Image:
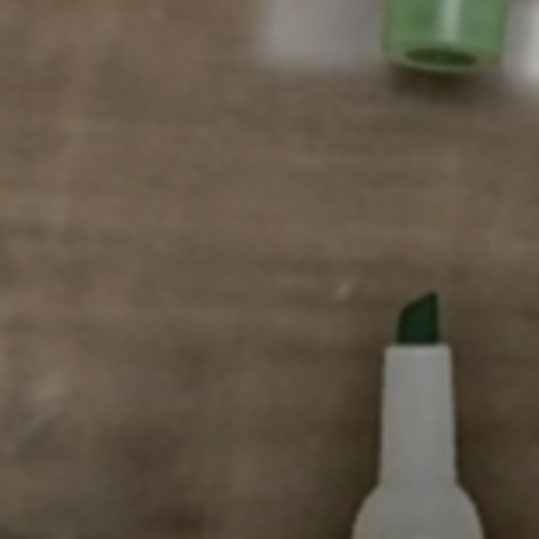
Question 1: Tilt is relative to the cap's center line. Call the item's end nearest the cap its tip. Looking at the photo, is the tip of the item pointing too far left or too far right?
It's pointing too far left.

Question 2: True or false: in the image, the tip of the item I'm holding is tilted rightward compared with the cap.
False
